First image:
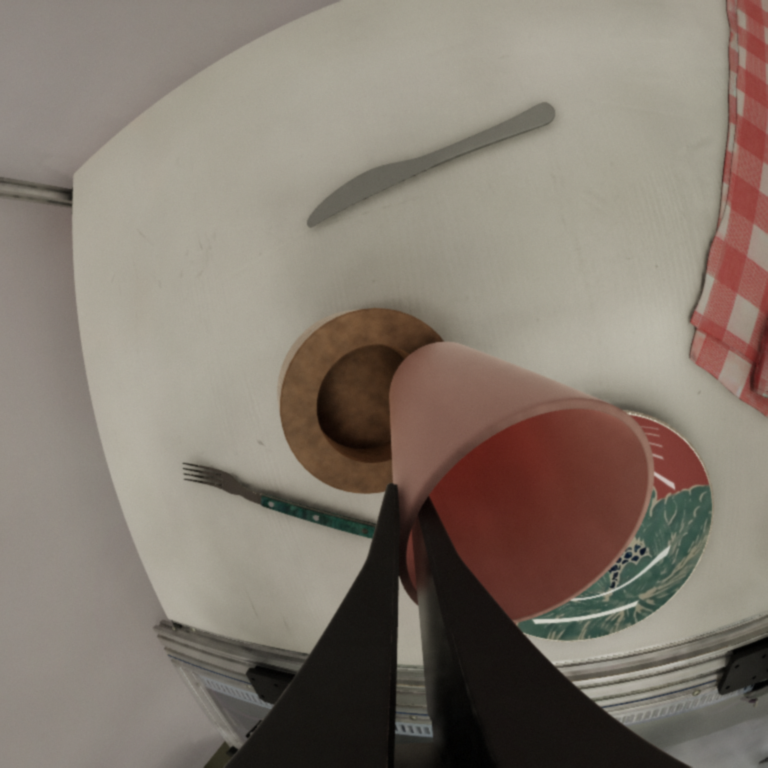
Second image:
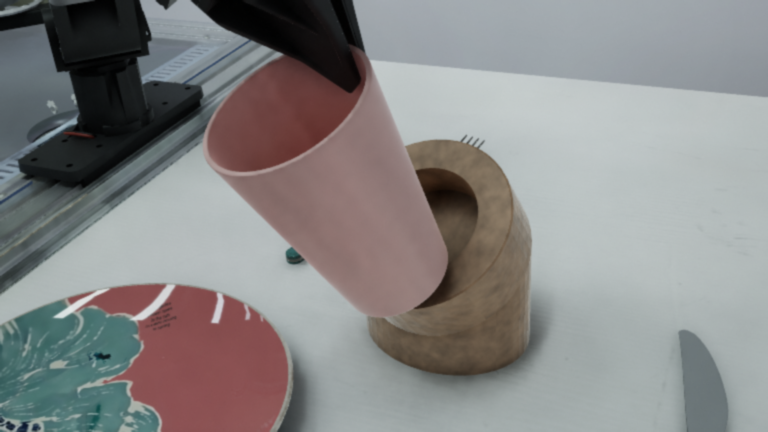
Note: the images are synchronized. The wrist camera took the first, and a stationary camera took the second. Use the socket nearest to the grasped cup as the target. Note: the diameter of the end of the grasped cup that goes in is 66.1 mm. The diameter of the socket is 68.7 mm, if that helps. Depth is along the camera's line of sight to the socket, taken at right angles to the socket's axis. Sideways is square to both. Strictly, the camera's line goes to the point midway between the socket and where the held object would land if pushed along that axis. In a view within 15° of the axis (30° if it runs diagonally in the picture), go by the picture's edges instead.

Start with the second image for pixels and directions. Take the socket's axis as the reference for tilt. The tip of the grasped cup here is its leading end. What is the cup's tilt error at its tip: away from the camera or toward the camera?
The tip is off by 13° toward the camera.
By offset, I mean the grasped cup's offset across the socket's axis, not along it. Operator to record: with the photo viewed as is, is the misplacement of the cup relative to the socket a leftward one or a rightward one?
Leftward
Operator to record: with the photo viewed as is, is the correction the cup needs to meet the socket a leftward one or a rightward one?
Rightward
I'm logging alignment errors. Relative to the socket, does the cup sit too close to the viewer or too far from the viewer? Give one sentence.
It sits too close to the viewer.
